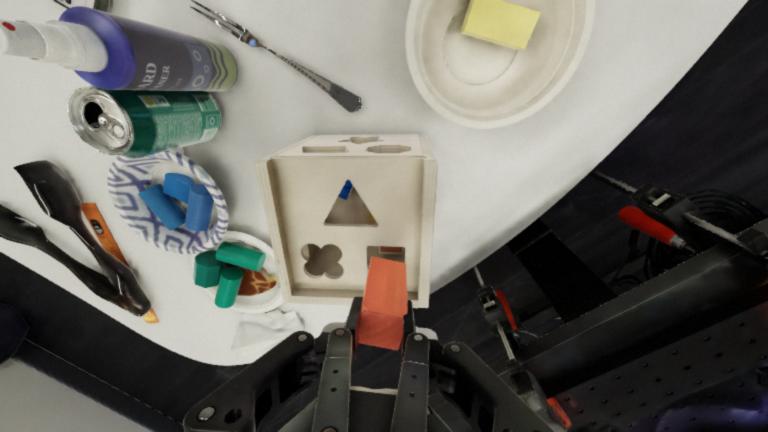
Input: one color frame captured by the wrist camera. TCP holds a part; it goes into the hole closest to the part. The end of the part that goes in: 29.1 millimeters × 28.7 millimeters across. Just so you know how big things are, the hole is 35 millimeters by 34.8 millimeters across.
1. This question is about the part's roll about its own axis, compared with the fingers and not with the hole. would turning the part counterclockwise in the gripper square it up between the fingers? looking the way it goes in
yes
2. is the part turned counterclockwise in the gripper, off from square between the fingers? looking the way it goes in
no
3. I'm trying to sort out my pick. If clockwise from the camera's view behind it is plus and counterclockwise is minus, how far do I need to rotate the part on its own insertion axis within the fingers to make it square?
-10°
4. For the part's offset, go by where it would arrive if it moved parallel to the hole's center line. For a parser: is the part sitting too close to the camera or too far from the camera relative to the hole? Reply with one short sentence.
It is too close to the camera.
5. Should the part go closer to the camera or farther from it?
Farther
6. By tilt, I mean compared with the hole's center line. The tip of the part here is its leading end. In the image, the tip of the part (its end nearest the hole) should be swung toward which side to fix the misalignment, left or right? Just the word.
right
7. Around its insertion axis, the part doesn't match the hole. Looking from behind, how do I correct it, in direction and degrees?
Counter-clockwise by 12°
